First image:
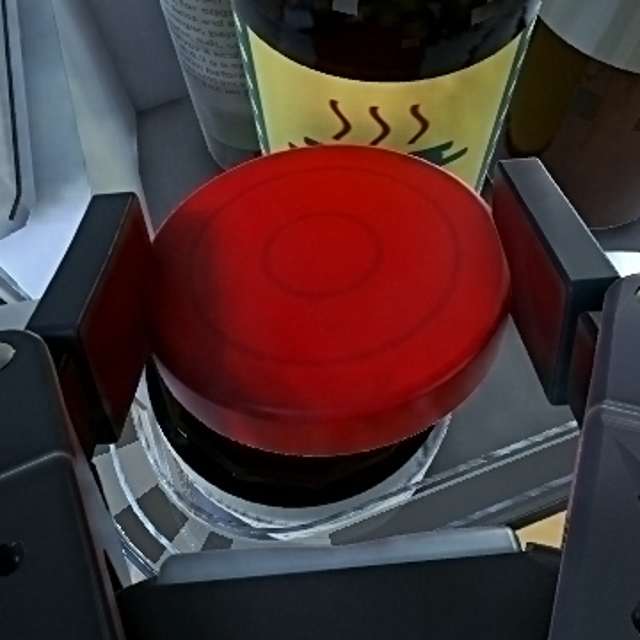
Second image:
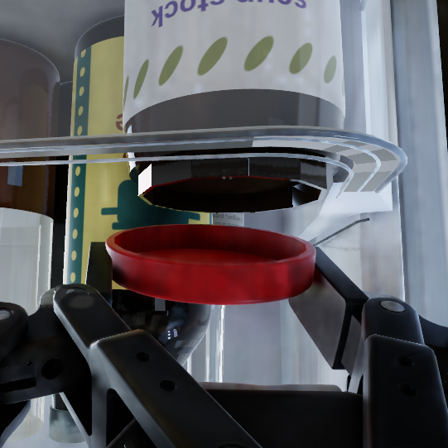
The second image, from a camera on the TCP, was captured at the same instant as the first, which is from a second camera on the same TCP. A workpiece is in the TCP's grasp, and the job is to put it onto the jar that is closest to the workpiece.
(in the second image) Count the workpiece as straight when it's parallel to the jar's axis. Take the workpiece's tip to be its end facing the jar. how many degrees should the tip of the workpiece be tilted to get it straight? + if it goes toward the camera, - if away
-18.5°
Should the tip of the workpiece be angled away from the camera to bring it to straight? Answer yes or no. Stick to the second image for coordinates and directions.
yes
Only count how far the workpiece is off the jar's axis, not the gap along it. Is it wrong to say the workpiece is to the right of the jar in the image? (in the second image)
Yes
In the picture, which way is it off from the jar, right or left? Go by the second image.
left
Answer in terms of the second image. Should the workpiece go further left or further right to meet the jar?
right
